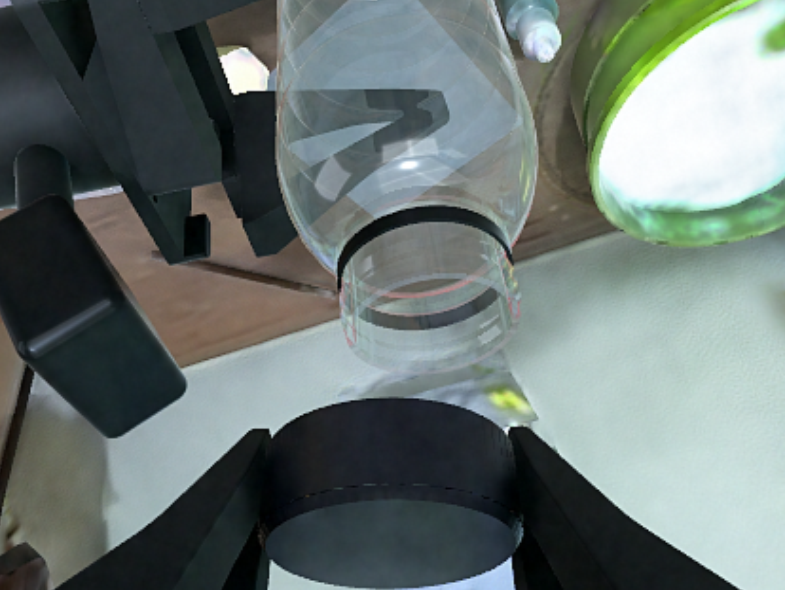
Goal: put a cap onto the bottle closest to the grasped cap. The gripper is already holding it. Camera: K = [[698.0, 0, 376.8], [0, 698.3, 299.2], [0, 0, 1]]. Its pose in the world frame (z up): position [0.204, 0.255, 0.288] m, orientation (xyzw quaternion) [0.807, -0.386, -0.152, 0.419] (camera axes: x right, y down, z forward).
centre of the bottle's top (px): (433, 329)
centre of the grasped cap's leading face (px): (389, 461)
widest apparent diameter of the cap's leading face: 249 px
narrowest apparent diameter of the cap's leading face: 113 px
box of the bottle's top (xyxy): [345, 273, 520, 374]
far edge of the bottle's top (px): (436, 374)
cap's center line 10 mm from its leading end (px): (390, 523)
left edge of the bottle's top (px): (345, 340)
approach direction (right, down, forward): [-0.08, -0.79, 0.60]
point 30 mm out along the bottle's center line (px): (453, 463)
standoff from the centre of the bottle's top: 36.2 mm
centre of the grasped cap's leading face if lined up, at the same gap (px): (458, 496)
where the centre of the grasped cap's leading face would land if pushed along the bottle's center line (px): (372, 281)

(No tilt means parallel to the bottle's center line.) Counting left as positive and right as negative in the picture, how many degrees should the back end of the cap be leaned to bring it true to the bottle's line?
-4°

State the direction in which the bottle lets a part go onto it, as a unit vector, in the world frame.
[0.00, 0.00, -1.00]

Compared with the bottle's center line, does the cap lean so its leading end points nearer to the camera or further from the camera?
further

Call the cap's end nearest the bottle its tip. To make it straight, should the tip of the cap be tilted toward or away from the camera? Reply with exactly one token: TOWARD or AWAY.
TOWARD

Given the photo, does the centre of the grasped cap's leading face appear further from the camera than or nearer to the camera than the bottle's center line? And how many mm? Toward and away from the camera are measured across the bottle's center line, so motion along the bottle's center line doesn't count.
18.4 mm nearer

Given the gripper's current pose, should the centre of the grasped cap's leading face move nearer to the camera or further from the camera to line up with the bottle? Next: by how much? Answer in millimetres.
18.4 mm further

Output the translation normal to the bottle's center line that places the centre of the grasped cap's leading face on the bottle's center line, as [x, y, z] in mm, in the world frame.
[-4.6, -20.8, 0.0]

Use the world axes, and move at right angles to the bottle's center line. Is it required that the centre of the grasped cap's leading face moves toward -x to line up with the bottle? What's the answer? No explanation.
yes

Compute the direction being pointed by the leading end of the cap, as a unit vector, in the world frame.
[0.02, -0.08, -1.00]

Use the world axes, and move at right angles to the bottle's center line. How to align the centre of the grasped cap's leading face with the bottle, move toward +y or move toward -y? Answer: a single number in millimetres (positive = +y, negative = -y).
-20.8
